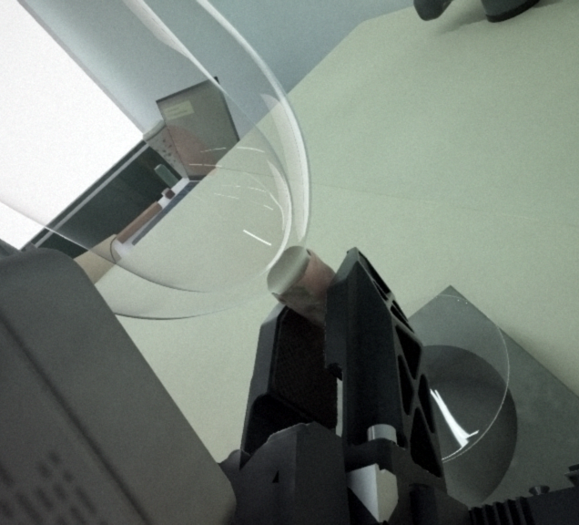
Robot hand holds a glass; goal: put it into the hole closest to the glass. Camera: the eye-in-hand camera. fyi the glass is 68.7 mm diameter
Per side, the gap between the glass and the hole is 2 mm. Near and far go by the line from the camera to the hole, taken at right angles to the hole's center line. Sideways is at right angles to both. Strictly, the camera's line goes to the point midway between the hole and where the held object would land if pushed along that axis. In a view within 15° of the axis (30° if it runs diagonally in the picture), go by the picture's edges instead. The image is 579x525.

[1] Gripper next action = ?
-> Swing the glass's back end 8.2° right, pivoting on its leading end. Shift the glass 12.4 mm left and 4.9 mm toward the camera. Then guide it straight in.
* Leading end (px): [421, 373]
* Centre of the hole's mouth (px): [422, 423]
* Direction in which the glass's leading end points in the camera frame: [0.62, 0.53, 0.58]
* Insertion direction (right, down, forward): [0.52, 0.64, 0.57]
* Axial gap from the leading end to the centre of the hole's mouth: 17.6 mm
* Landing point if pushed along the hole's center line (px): [438, 394]
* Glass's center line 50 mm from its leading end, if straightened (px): [359, 297]
